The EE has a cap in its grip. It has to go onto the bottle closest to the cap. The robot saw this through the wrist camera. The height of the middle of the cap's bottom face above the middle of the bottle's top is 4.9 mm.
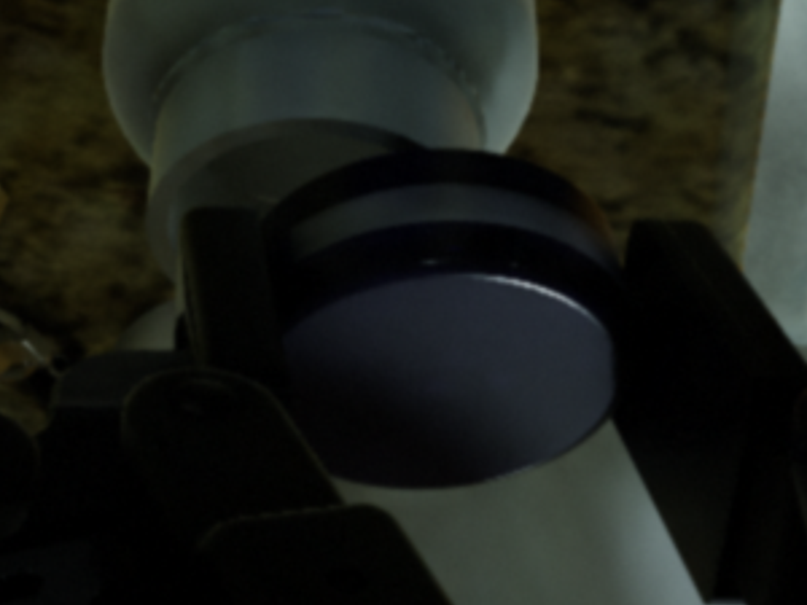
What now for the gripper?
Swing the cap's tail end 4 deg left, pivoting on its leading end. Shift the cap 11.7 mm left and 1.0 mm towards the camera. Then push it straight on.
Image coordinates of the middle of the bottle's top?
[312, 234]
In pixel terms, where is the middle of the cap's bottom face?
[423, 276]
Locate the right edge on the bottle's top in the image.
[483, 235]
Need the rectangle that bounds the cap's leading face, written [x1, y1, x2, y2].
[234, 144, 616, 387]
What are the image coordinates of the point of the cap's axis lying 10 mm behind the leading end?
[431, 352]
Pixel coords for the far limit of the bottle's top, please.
[315, 335]
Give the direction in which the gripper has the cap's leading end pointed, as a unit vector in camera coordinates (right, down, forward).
[0.01, -0.77, 0.64]
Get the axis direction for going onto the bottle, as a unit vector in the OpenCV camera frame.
[0.08, -0.78, 0.62]
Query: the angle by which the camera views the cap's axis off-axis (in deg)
51 deg
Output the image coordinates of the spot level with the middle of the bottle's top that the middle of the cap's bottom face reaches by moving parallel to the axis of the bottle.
[422, 241]
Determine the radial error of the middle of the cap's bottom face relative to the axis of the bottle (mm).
11.8 mm
